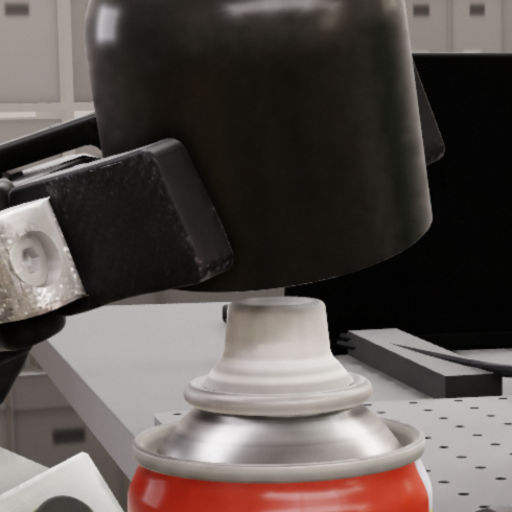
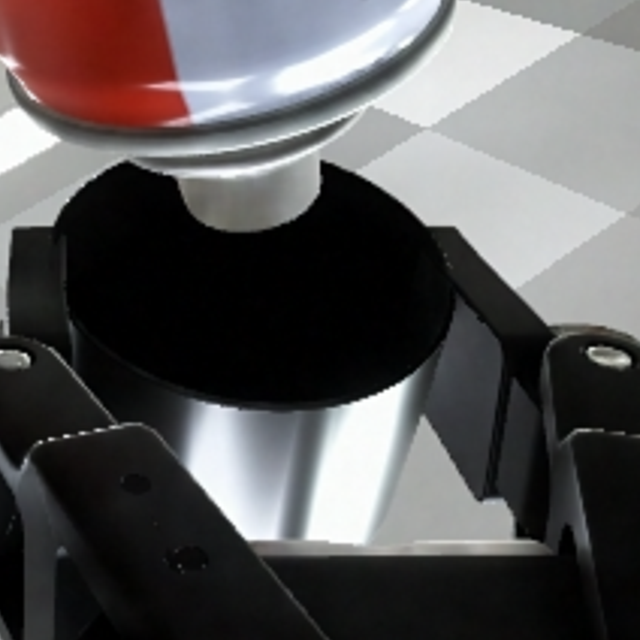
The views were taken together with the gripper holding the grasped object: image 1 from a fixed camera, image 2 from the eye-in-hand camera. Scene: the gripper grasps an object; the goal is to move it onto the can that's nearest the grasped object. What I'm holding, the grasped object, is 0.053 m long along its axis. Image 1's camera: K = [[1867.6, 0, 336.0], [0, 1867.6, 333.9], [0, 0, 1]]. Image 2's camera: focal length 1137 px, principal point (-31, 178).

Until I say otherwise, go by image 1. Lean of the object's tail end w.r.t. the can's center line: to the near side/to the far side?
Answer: near side
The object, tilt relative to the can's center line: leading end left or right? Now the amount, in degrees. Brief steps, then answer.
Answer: Leading end at (276, 235)
30 mm back along its center line: (250, 60)
If it were straight, that would be at (272, 54)
The difference has a component of 22.1 px left
At about 6.12 px/mm, that's 22.1 / 6.12 = 3.6 mm
Its tail end leans asin(3.6 / 30) = 7° that way, so its leading end points right
=> right, 7°
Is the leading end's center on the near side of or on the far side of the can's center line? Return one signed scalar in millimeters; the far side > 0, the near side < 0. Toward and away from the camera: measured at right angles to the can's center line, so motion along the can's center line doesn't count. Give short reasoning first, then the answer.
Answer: Image 1: leading end at (276, 235), can at (276, 301)
Image 2: leading end at (245, 256), can at (253, 194)
Let g be the gap along the axis, d the offset away from image 1's camera, and s the offset to the right in image 1
s ≈ 0.1 mm
In image 1 it looks 11.0 mm out along the axis: 0.99 g + 0.11 d = 11.0
In image 2 it looks -2.6 mm across the axis (right is positive): 0.78 d + 0.63 s = -2.6
Solving: g = 11.5 mm, d = -3.4 mm
=> -3.4
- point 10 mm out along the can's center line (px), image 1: (275, 242)
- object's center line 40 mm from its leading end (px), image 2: (216, 452)
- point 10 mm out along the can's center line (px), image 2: (265, 255)
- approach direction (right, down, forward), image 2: [-0.29, -0.81, -0.52]
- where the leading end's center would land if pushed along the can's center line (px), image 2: (231, 188)
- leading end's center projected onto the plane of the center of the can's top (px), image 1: (277, 303)
